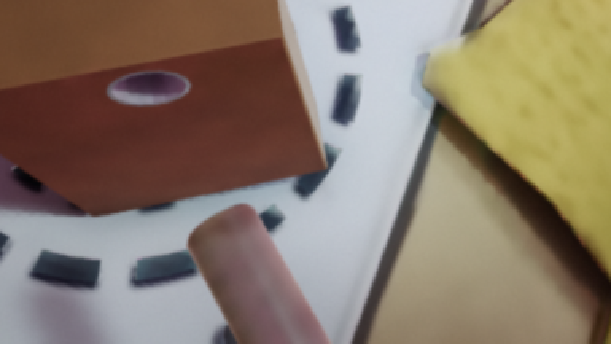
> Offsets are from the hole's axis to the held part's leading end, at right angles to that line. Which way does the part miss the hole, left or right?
right
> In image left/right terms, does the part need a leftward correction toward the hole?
Yes
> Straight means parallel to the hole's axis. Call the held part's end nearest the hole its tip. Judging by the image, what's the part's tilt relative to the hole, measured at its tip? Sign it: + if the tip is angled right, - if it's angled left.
-21°
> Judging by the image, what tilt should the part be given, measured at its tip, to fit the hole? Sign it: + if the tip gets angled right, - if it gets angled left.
21°
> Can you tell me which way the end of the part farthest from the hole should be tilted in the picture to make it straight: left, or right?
Left
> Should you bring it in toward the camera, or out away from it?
Out away from it
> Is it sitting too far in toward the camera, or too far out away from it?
Too far in toward the camera
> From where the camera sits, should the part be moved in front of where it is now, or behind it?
behind
